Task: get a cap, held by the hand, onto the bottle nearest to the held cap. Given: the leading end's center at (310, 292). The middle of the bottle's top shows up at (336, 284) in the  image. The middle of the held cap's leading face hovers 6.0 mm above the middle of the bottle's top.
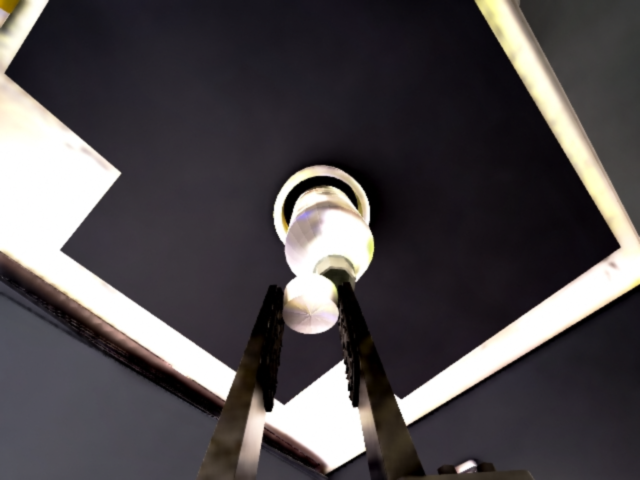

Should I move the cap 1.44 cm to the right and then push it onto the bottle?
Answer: No. Tilt the cap's tail end 11.7° toward the viewer, pivoting on its leading end. Then make that move, and guide it straight on.
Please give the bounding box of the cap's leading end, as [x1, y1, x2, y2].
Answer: [285, 272, 336, 310]
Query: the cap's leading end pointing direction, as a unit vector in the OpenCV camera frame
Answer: [-0.02, -0.52, 0.85]
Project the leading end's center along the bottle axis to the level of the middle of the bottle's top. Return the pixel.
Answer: (310, 286)
